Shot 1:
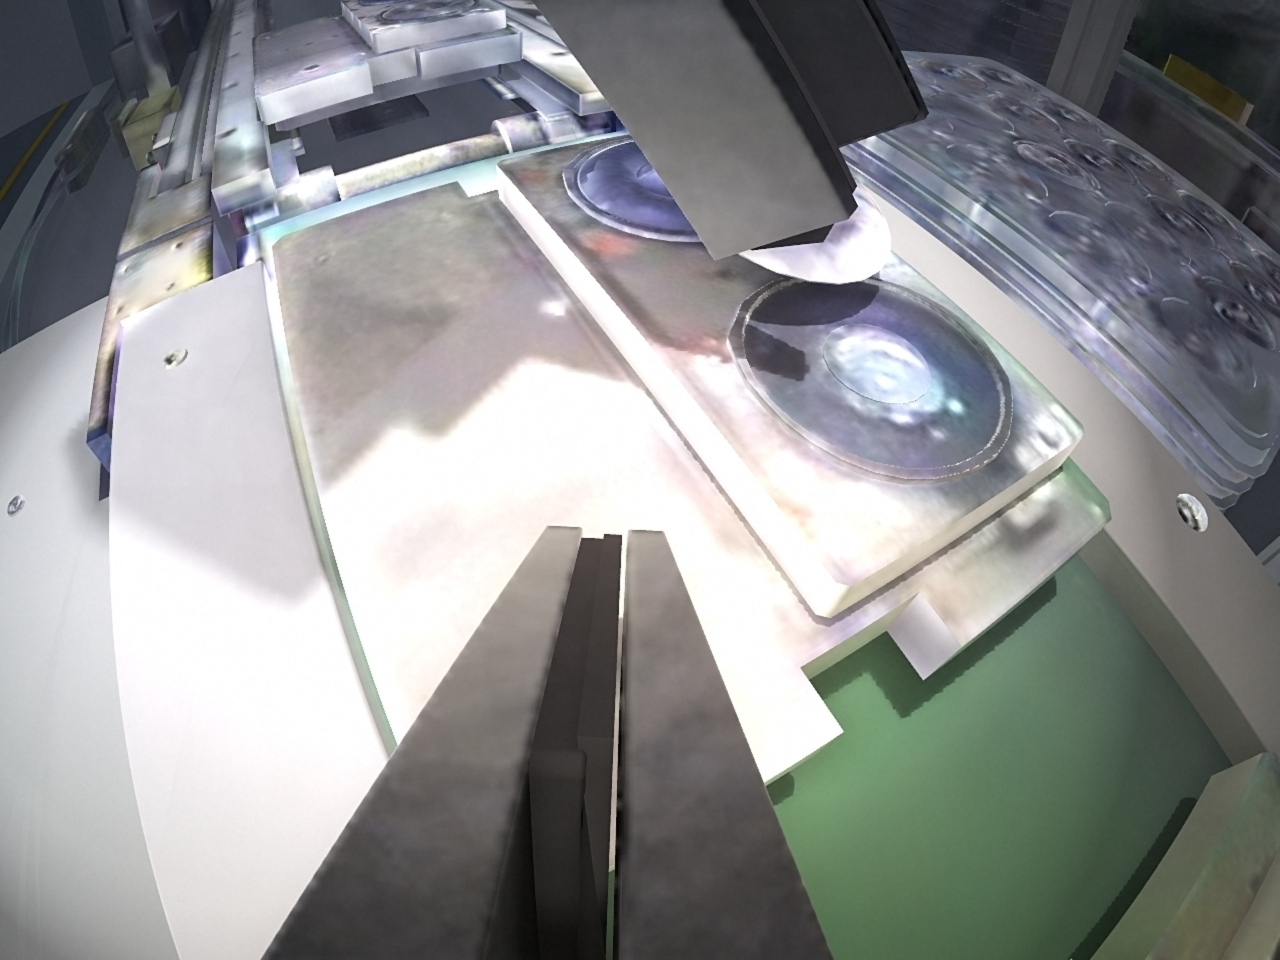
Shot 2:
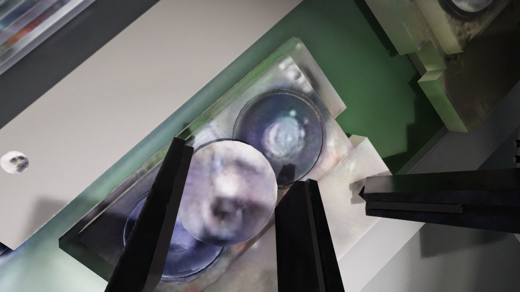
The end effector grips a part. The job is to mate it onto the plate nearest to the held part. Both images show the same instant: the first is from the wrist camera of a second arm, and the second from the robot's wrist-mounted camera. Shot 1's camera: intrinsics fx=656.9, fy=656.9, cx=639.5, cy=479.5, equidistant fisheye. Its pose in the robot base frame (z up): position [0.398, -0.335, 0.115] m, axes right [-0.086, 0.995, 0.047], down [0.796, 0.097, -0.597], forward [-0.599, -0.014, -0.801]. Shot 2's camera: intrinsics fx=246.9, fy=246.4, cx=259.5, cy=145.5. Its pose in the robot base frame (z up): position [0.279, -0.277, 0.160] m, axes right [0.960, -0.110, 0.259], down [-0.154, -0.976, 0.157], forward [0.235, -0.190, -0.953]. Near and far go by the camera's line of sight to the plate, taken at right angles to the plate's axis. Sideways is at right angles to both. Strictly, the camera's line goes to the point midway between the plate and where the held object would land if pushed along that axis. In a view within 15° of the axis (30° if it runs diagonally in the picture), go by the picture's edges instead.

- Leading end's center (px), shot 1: (783, 194)
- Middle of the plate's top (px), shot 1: (759, 256)
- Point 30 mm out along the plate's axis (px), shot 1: (786, 112)
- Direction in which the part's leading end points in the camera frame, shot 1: [-0.23, 0.44, 0.87]
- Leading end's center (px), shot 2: (229, 192)
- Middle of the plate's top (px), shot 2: (232, 187)
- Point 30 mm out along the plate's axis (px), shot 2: (244, 213)
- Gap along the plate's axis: 12.7 mm
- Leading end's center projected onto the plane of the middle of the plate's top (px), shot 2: (226, 183)
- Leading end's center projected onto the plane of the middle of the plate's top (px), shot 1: (771, 250)
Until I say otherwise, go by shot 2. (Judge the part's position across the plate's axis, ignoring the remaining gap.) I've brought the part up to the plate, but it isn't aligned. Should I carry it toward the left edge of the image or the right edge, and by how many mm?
The right edge, 1.9 mm
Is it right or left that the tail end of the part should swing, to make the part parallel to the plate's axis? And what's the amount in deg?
11° left
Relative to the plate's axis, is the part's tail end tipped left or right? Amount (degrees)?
11° right
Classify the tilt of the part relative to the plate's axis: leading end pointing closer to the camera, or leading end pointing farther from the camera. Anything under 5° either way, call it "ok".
Farther
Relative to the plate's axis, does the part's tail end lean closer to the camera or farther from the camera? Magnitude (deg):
9° closer
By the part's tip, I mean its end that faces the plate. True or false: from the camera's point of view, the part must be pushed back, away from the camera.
True
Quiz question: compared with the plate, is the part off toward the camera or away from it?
Toward it
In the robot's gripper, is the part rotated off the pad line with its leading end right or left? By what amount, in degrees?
Unclear from this view: somewhere between 25° left and 6° right. I'd look again from closer, or from another side.
